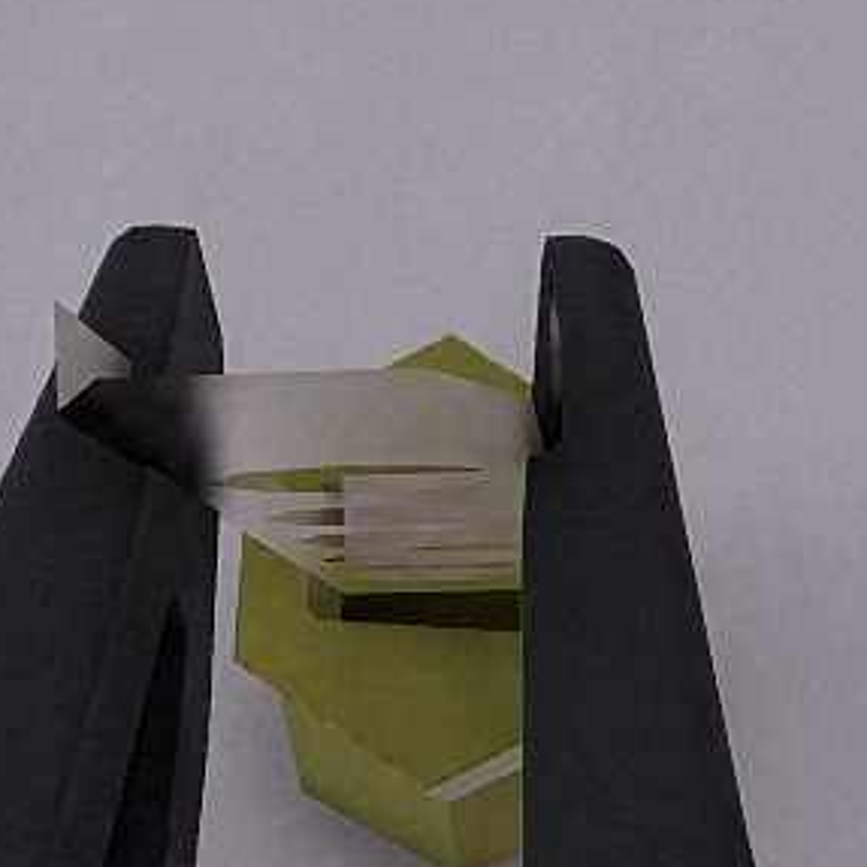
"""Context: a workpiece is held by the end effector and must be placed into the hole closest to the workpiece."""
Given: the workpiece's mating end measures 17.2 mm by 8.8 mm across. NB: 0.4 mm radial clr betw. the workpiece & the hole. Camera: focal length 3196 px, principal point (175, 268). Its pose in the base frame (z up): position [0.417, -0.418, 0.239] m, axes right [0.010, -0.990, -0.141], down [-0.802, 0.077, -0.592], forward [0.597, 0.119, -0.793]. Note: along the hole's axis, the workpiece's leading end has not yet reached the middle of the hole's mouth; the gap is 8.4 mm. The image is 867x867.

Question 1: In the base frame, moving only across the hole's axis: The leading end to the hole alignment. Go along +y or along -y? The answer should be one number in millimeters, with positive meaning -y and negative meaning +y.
-2.1

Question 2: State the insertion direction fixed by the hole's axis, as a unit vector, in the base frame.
[0.43, 0.00, -0.90]

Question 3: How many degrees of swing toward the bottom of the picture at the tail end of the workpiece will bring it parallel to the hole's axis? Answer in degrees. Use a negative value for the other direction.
-1

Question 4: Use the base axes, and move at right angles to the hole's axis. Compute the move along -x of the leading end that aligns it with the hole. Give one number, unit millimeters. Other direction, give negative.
0.7

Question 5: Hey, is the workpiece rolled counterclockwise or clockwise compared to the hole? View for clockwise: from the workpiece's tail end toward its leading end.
counterclockwise

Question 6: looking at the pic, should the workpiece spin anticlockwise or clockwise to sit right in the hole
clockwise

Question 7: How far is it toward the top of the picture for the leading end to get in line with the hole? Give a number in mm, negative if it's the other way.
-0.9

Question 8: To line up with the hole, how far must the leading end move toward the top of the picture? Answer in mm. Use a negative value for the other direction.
-0.9

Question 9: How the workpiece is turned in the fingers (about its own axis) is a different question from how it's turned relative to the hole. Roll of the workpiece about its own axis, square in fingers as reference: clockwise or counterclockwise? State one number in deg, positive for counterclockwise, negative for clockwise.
4

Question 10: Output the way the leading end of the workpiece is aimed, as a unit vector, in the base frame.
[0.44, -0.01, -0.90]

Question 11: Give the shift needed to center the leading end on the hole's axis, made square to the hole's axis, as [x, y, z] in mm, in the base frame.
[-0.7, 2.1, -0.3]

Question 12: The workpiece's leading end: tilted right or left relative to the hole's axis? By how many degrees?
1° right
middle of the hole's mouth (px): (438, 558)
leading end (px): (461, 532)
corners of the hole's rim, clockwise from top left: (314, 482), (571, 497), (564, 635), (305, 618)
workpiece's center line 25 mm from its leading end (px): (439, 489)
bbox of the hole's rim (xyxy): [305, 482, 571, 635]
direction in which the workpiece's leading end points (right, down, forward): [0.14, 0.18, 0.97]
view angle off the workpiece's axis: 7°
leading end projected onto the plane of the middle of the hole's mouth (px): (467, 545)
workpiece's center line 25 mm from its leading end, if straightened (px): (443, 485)
